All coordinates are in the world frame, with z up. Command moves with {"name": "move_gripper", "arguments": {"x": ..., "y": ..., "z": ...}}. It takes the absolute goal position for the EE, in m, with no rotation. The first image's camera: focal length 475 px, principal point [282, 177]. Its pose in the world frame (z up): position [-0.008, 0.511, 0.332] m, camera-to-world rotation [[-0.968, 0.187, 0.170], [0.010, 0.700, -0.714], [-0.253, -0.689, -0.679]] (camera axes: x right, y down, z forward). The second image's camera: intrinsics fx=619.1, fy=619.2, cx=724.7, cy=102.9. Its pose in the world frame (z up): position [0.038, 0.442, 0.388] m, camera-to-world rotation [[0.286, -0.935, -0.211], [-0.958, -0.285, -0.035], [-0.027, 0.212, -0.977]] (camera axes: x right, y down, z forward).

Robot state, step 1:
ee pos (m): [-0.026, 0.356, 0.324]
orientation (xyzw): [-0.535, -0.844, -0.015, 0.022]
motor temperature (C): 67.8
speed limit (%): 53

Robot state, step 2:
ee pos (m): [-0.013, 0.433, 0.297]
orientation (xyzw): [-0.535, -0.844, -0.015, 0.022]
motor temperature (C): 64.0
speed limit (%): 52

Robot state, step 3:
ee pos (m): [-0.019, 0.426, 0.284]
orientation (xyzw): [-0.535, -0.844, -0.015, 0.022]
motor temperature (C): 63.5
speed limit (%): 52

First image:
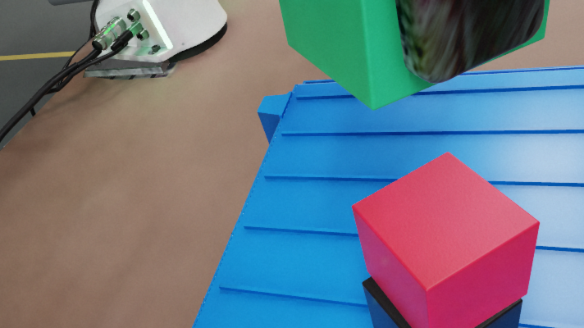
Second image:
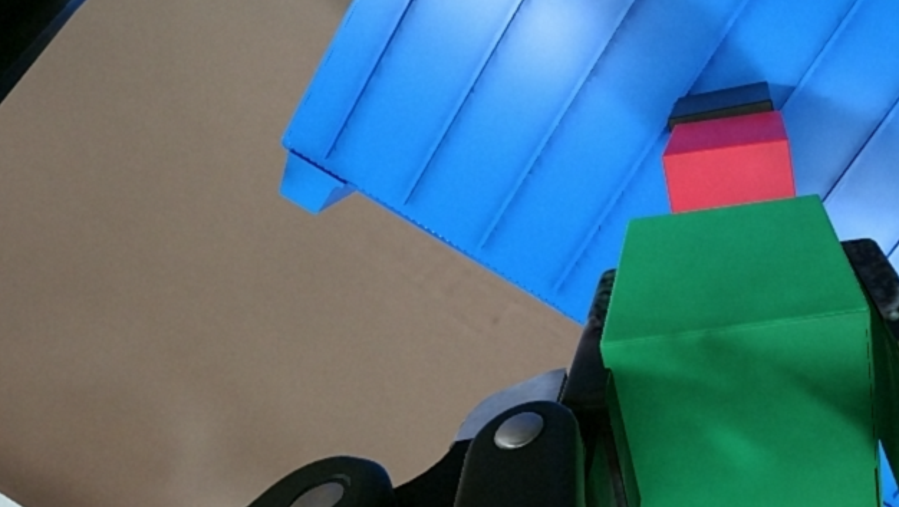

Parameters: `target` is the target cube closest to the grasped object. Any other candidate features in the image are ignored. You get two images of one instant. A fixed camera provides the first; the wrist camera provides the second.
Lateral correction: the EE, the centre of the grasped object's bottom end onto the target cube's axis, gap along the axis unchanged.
{"name": "move_gripper", "arguments": {"x": -0.024, "y": 0.425, "z": 0.284}}

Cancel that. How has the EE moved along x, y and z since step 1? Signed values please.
[0.007, 0.070, -0.040]

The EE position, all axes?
[-0.019, 0.426, 0.284]
